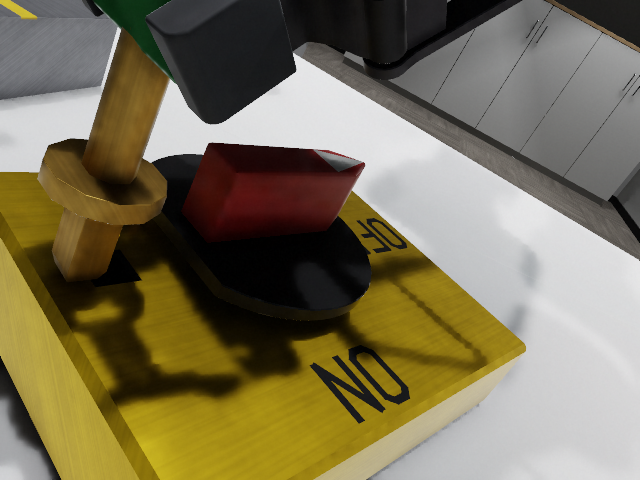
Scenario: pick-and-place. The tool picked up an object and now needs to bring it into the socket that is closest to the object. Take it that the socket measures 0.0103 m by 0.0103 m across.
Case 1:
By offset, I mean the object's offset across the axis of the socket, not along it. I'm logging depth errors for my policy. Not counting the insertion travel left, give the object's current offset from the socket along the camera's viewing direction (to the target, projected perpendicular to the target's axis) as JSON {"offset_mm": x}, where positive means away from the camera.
{"offset_mm": -5.5}
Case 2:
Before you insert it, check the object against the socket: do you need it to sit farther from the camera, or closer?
Farther
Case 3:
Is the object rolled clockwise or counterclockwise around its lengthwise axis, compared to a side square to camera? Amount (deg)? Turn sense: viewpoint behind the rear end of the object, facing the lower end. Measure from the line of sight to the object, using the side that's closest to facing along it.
counterclockwise, 33.1°
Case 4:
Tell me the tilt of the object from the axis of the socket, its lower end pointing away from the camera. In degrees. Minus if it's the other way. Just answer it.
-0.5
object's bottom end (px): (76, 270)
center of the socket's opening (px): (108, 267)
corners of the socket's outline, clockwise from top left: (76, 255), (118, 251), (138, 279), (96, 285)
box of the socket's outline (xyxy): [76, 251, 138, 285]
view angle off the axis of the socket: 52.4°
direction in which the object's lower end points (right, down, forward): [-0.44, 0.78, 0.44]
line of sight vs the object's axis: 51.8°
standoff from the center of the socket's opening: 1.0 mm
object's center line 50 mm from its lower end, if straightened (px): (140, 65)
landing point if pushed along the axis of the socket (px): (75, 274)
